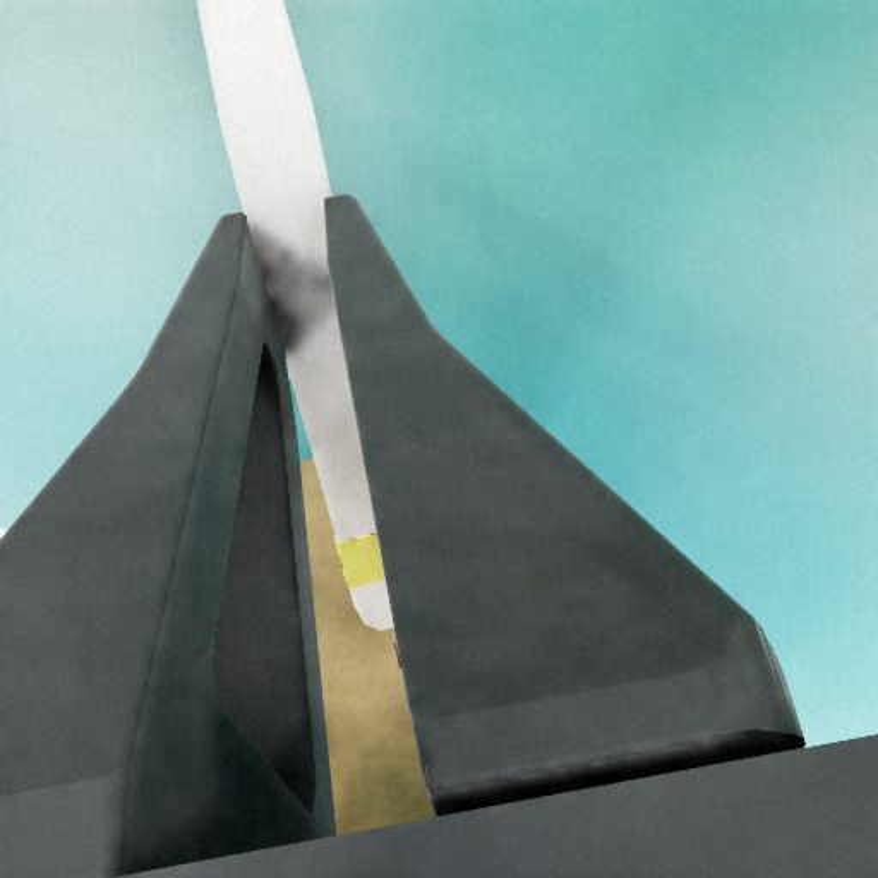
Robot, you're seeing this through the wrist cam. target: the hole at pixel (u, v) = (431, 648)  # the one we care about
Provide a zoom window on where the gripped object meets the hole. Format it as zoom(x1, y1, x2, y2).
zoom(240, 420, 520, 700)
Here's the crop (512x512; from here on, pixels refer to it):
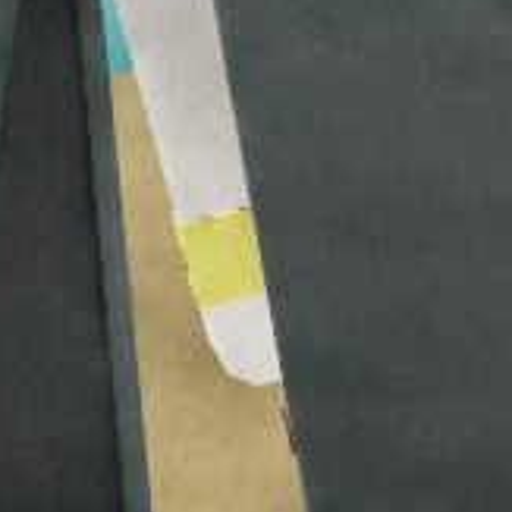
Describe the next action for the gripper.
Swing the gripped object's rear end 3.4 degrees closer to the camera, pivoting on its leading end. Roll it 6.3 degrees clockwise, as seen from its rear end. Move the gripped object 5.3 mm right and 5.3 mm closer to the camera. Then guide it straight in.
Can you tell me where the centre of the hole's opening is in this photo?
[350, 418]
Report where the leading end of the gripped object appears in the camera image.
[270, 372]
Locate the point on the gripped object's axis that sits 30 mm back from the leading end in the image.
[198, 90]
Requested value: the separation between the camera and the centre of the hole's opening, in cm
15.6 cm
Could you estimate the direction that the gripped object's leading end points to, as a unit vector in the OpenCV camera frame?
[0.14, 0.79, 0.60]
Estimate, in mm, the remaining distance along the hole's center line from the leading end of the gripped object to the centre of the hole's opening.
1.8 mm
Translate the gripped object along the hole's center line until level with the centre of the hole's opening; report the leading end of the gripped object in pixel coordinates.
[274, 386]
